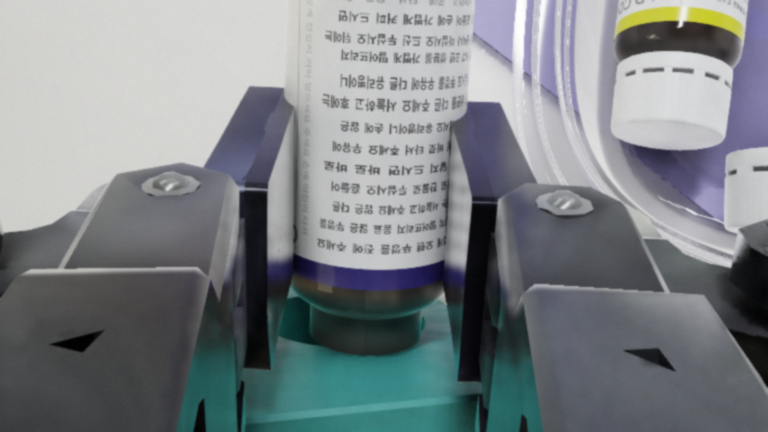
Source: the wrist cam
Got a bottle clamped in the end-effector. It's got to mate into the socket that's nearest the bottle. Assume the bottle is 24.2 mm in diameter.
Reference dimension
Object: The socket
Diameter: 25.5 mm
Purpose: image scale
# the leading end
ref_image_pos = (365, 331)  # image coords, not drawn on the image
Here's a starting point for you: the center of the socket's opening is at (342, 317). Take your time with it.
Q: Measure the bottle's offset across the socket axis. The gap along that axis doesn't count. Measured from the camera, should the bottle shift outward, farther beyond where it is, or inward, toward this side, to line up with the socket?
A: Outward
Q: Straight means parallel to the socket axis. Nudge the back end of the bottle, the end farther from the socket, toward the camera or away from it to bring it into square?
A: Away from it
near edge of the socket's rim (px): (339, 347)
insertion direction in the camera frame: [-0.05, 0.98, 0.20]
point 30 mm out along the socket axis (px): (350, 122)
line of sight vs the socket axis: 71°
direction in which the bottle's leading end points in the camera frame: [-0.05, 0.96, 0.27]
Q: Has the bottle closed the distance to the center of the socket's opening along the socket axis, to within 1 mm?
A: yes
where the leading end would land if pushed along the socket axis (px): (365, 336)
